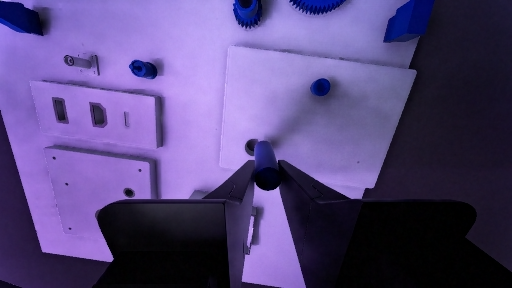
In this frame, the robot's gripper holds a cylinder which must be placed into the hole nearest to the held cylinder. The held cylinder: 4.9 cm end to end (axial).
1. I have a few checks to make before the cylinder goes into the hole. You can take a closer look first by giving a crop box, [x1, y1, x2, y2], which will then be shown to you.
[210, 90, 310, 190]
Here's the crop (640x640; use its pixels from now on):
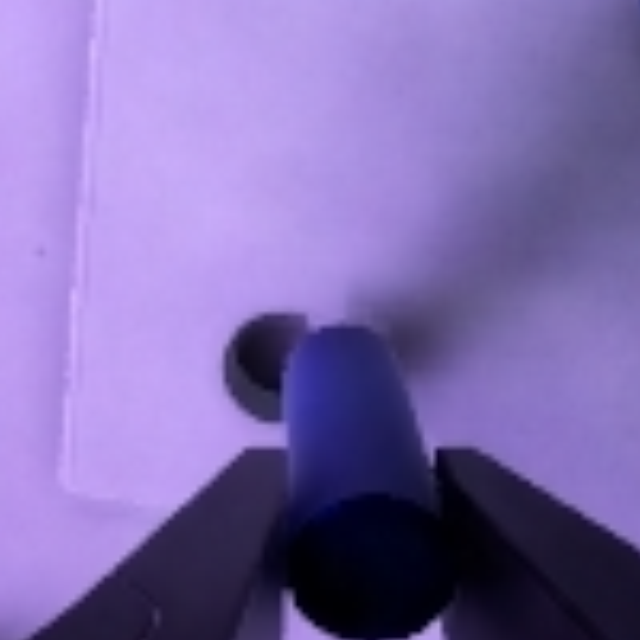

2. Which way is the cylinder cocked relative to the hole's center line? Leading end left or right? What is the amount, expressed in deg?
left, 4 degrees

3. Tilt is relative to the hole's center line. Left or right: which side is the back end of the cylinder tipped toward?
Right

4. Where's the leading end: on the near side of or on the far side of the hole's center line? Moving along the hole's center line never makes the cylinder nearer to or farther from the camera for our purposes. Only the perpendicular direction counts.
near side

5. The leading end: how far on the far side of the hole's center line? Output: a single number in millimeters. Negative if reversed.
-2.5

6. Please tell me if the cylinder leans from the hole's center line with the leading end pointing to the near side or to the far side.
near side

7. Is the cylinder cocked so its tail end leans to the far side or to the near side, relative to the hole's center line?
far side

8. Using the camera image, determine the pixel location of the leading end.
[342, 377]

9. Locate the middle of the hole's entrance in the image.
[281, 369]

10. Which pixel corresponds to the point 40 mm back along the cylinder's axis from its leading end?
[364, 522]

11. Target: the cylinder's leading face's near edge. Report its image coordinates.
[349, 321]

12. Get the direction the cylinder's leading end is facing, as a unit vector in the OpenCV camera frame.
[-0.01, -0.33, 0.94]

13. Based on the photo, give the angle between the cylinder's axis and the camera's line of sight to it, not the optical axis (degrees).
21 degrees

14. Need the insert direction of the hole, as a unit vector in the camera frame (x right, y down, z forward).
[0.05, -0.27, 0.96]

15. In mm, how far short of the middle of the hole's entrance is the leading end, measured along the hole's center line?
Hard to tell at this size: about 2 to 18 mm. A closer look would help.

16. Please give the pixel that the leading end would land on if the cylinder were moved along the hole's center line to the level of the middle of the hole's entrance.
[343, 359]

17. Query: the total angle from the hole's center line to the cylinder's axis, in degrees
5 degrees
